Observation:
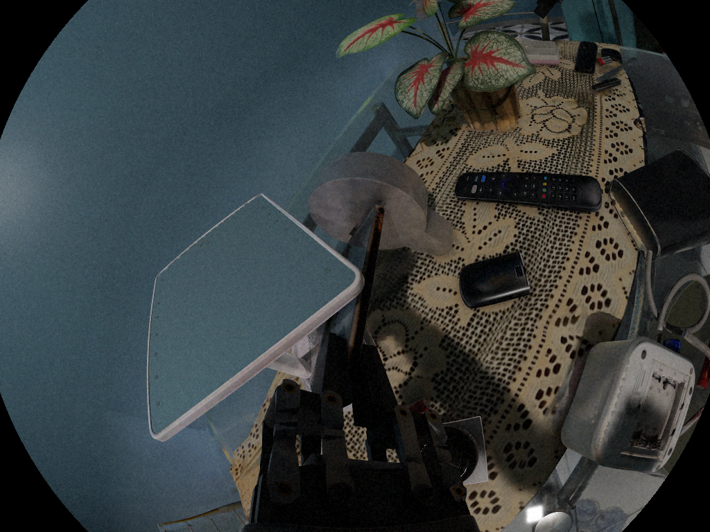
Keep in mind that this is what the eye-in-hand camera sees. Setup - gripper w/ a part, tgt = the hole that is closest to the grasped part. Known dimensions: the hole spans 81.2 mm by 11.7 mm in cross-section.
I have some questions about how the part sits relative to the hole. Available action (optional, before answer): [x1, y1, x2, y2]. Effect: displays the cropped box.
[270, 210, 470, 410]
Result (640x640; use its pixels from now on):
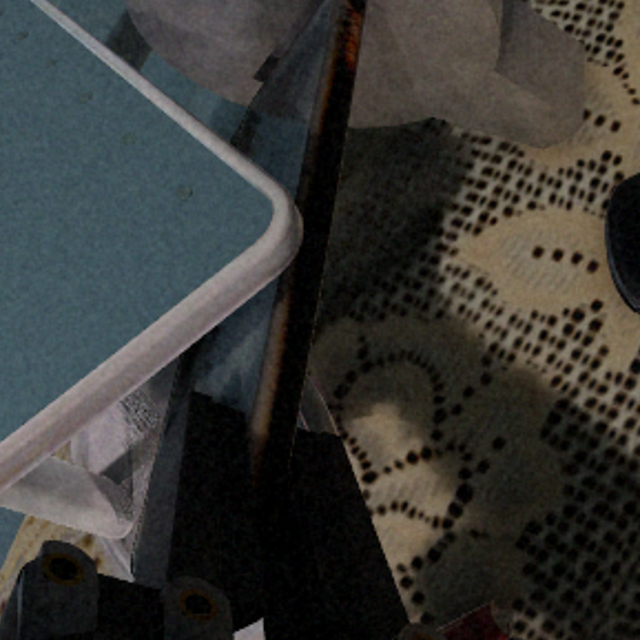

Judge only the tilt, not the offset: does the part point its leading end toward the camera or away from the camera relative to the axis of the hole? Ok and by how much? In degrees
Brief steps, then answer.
Leading end at [301, 52]
50 mm back along its center line: [274, 174]
If it were straight, that would be at [269, 188]
The difference has a component of 12.5 px toward the camera
At about 1.34 px/mm, that's 12.5 / 1.34 = 9.3 mm
Its back end leans asin(9.3 / 50) = 11° that way, so its leading end points away from the camera
Final answer: 11° away

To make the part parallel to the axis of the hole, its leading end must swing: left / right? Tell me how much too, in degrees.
0°

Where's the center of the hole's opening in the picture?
[306, 33]

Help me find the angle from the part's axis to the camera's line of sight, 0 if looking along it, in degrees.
47

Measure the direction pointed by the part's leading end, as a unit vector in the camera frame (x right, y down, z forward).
[0.18, -0.81, 0.56]

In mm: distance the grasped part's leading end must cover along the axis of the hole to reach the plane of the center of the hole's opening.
7.8 mm

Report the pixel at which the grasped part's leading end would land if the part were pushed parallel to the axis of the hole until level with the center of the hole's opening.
[305, 32]
